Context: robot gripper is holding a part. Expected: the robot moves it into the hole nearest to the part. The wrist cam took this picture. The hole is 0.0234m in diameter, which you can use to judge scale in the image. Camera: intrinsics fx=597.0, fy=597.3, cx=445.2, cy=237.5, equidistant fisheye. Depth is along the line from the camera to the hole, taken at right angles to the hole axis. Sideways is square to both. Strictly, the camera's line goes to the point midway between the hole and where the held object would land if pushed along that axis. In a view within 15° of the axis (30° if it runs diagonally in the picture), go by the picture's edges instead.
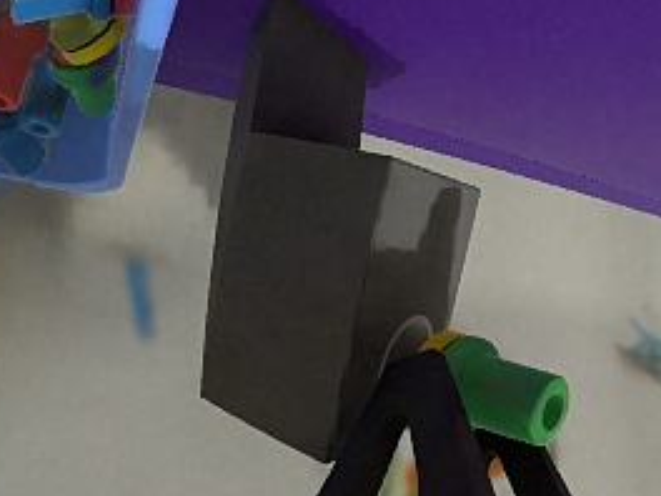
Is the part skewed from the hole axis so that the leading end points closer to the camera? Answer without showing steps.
no
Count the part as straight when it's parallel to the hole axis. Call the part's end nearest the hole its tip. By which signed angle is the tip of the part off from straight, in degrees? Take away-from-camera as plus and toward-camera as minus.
+16.2°
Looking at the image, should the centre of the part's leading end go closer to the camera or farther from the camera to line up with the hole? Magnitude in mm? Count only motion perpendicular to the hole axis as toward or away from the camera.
6.0 mm farther
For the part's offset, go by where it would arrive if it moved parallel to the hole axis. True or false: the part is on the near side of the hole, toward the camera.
True
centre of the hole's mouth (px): [406, 365]
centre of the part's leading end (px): [439, 376]
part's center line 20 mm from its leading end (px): [508, 398]
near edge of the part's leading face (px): [409, 366]
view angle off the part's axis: 51.9°
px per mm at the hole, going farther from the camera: 1.7
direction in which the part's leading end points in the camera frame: [-0.75, -0.10, 0.65]
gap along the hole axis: 11.8 mm
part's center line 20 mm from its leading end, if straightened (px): [517, 403]
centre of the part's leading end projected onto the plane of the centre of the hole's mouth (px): [396, 361]
